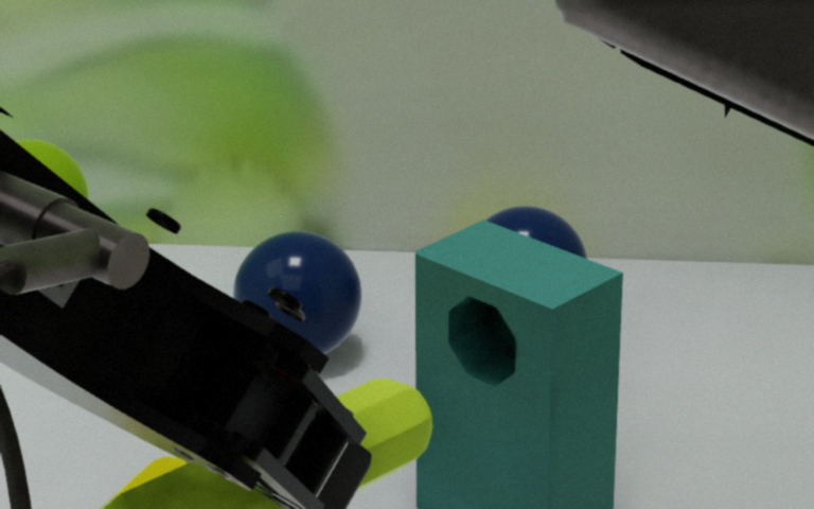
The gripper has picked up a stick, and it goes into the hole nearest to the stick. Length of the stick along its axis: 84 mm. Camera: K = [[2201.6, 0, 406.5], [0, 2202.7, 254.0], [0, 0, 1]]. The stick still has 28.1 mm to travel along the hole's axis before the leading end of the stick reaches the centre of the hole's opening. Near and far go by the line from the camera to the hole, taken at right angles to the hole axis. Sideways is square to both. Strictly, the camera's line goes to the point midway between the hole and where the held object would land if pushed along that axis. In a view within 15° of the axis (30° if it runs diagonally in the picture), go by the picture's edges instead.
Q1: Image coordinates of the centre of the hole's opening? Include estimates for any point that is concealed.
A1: x=481, y=341
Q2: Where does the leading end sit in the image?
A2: x=408, y=414
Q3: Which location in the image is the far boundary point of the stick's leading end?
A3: x=386, y=425
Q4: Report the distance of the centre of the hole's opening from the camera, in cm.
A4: 48.3 cm
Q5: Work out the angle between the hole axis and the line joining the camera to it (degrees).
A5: 48 degrees
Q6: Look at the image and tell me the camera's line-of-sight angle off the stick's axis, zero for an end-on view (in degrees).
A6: 47 degrees
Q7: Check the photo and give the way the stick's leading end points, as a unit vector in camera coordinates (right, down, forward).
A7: [0.66, -0.26, 0.70]
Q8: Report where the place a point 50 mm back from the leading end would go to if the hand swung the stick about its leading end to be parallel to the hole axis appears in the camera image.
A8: x=233, y=507
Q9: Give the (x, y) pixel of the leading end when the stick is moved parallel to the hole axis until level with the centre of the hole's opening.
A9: x=497, y=367
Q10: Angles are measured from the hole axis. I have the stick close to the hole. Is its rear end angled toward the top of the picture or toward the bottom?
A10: Top
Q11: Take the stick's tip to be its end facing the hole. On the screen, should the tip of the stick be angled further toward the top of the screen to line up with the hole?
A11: Yes
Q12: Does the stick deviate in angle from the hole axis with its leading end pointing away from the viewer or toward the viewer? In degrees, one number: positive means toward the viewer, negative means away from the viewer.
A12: -4
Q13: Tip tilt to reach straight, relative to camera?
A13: 4° toward the camera.
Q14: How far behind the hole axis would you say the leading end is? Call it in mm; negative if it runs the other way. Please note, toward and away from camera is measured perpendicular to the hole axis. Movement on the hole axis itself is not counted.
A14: -1
